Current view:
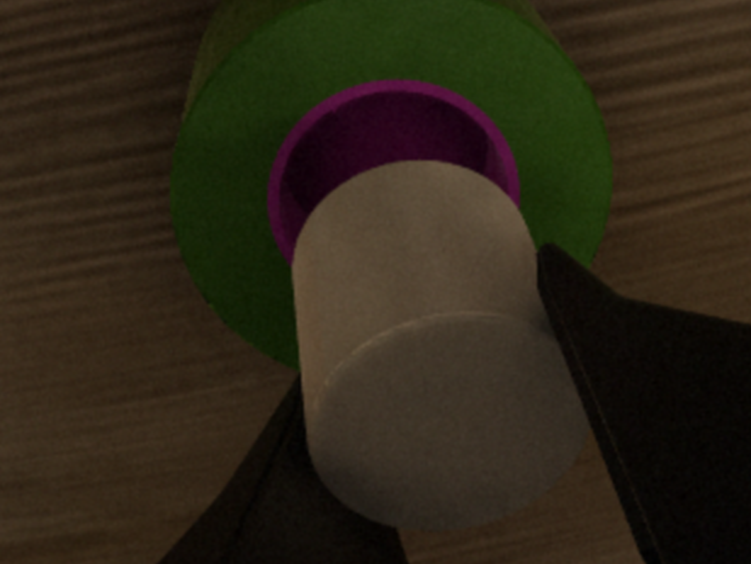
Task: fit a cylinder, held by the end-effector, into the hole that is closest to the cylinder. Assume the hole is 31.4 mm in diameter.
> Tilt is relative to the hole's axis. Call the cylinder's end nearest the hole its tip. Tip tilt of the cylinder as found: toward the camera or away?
As found, the tip is tilted 7° toward the camera.
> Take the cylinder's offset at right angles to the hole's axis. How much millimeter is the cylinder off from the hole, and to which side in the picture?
0.6 mm to the right
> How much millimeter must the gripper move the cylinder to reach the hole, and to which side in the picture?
0.6 mm to the left
